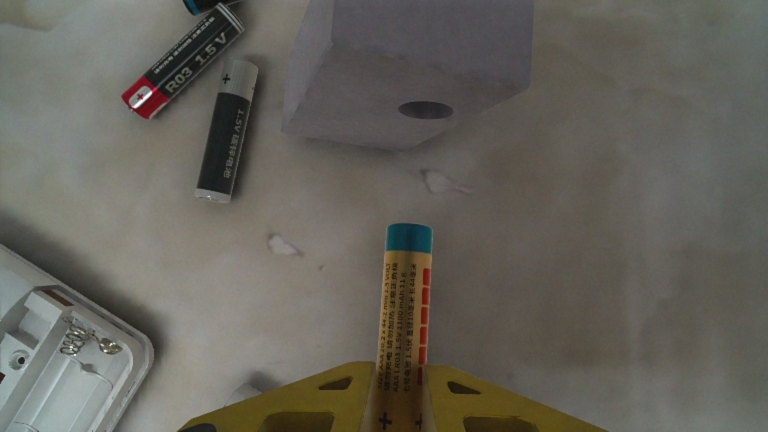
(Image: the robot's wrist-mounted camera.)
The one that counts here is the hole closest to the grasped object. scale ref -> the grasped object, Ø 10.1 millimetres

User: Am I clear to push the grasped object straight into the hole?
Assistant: No. Tilt the grasped object's back end 6 degrees further from the camera, pivoting on its leading end. Shift the grasped object 1.7 mm to the right and 1.9 mm nearer to the camera. Then slide it straight in.
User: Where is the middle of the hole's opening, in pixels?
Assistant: (425, 110)
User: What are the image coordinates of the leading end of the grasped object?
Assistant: (409, 225)
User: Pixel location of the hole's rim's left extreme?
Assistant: (397, 109)
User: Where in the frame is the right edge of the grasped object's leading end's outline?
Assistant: (433, 226)
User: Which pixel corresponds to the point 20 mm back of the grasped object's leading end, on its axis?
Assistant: (404, 319)
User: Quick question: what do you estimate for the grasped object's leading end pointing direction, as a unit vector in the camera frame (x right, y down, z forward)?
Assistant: [0.07, -0.98, 0.19]
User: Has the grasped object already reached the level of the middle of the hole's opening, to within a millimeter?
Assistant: no
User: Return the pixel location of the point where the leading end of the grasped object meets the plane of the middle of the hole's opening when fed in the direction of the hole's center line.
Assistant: (417, 113)
